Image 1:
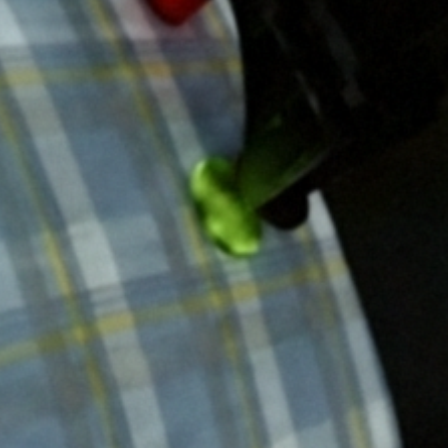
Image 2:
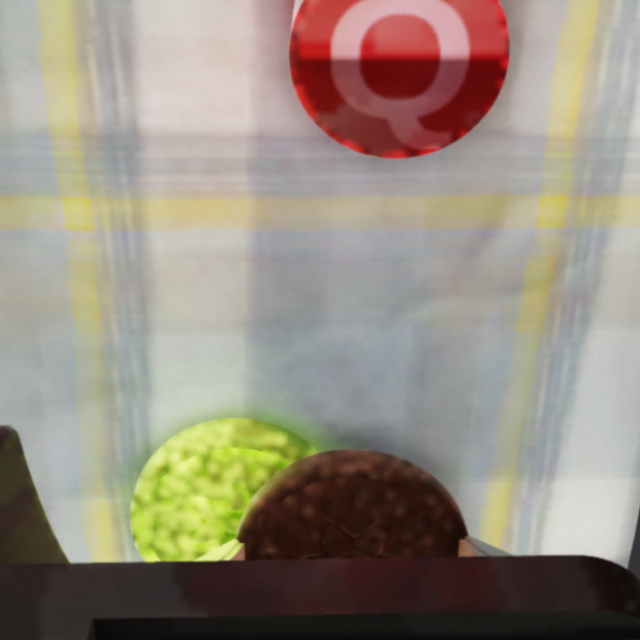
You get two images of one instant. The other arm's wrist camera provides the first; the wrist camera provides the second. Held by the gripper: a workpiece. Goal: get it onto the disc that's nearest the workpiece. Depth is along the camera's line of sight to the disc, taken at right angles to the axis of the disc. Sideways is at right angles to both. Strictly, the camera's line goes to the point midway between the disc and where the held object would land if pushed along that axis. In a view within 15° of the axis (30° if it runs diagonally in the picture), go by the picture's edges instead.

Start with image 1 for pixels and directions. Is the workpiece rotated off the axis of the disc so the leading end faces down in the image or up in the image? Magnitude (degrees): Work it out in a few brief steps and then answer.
Leading end at (268, 191)
10 mm back along its center line: (280, 179)
If it were straight, that would be at (282, 183)
The difference has a component of 5.1 px up in the image
At about 2.22 px/mm, that's 5.1 / 2.22 = 2.3 mm
Its rear end leans asin(2.3 / 10) = 13° that way, so its leading end points down in the image
Answer: Down, 13 deg

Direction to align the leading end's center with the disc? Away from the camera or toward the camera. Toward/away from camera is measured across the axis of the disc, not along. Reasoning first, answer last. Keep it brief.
Image 1: leading end at (268, 191), disc at (231, 204)
Image 2: leading end at (351, 545), disc at (232, 525)
Let g be the gap along the axis, d the offset away from image 1's camera, and s the offset downward in image 1
s ≈ 3.1 mm
In image 1 it looks 20.7 mm out along the axis: 0.79 g + 0.61 d = 20.7
In image 2 it looks 24.9 mm across the axis (right is positive): 0.95 d + 0.3 s = 24.9
Solving: g = 6.7 mm, d = 25.2 mm
Answer: Toward
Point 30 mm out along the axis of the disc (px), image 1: (273, 180)
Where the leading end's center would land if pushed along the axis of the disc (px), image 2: (350, 516)
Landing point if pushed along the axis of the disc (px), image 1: (259, 196)
